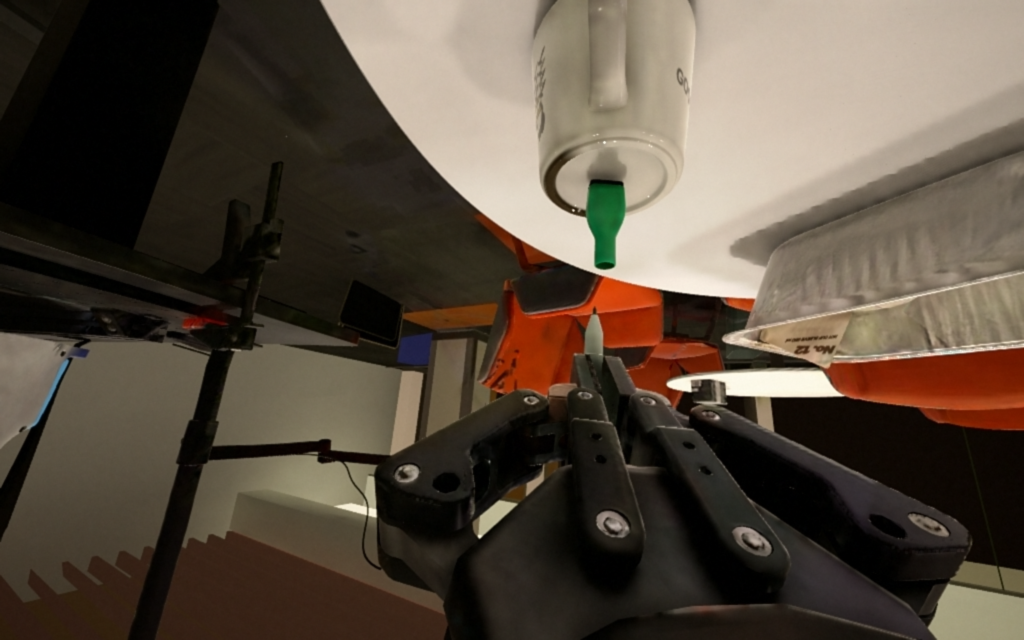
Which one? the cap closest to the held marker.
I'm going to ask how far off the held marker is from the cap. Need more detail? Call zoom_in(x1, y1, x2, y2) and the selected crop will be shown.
zoom_in(520, 240, 670, 390)
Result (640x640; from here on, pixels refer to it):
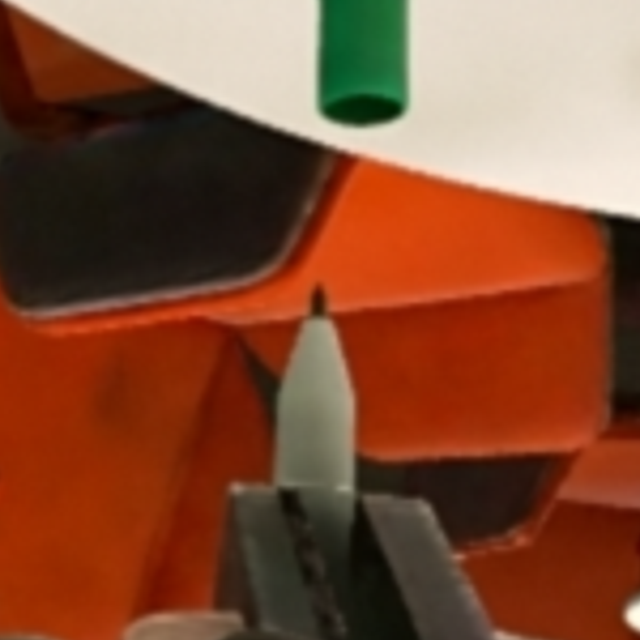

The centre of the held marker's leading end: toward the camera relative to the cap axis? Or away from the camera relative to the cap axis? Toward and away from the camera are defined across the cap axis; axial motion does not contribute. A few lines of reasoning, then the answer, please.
Leading end at (319, 279), cap at (362, 110)
Gap along the axis ≈ 22.0 mm
Pushed straight in, it lands at (322, 102)
Its miss has a component of 8.8 px toward the camera
Scale that way ≈ 3.49 px/mm
Offset = 8.8 / 3.49 = 2.5 mm
Final answer: toward

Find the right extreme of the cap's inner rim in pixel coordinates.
(403, 109)

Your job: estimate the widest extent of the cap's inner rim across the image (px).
81 px

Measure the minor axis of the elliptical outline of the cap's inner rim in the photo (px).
32 px

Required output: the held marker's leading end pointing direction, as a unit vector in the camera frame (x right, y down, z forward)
[0.09, -0.96, 0.26]

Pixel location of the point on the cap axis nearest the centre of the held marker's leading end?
(361, 286)

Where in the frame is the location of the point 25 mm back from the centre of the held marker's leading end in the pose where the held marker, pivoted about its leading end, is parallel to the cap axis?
(315, 495)
